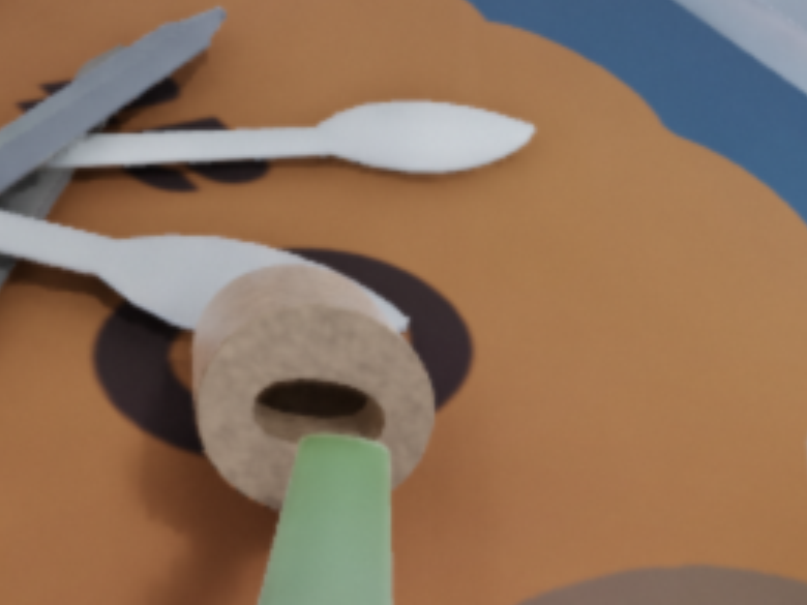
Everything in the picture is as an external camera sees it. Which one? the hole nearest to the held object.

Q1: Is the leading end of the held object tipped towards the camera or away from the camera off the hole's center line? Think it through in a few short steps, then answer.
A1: Leading end at (345, 446)
30 mm back along its center line: (337, 549)
If it were straight, that would be at (391, 552)
The difference has a component of 21.0 px towards the camera
At about 11.73 px/mm, that's 21.0 / 11.73 = 1.8 mm
Its rear end leans asin(1.8 / 30) = 3° that way, so its leading end points away from the camera
=> Away
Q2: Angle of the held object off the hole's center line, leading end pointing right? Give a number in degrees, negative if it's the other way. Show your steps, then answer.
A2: Leading end at (345, 446)
30 mm back along its center line: (337, 549)
If it were straight, that would be at (391, 552)
The difference has a component of 48.4 px left
At about 13.73 px/mm, that's 48.4 / 13.73 = 3.5 mm
Its rear end leans asin(3.5 / 30) = 7° that way, so its leading end points right
=> 7
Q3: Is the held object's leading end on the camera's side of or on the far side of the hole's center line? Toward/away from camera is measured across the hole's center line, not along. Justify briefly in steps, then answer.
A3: Leading end at (345, 446), hole at (320, 413)
Gap along the axis ≈ 22.3 mm
Pushed straight in, it lands at (322, 392)
Its miss has a component of 20.0 px towards the camera
Scale that way ≈ 8.3 px/mm
Offset = 20.0 / 8.3 = 2.4 mm
=> Camera's side
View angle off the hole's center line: 16°
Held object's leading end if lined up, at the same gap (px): (343, 470)
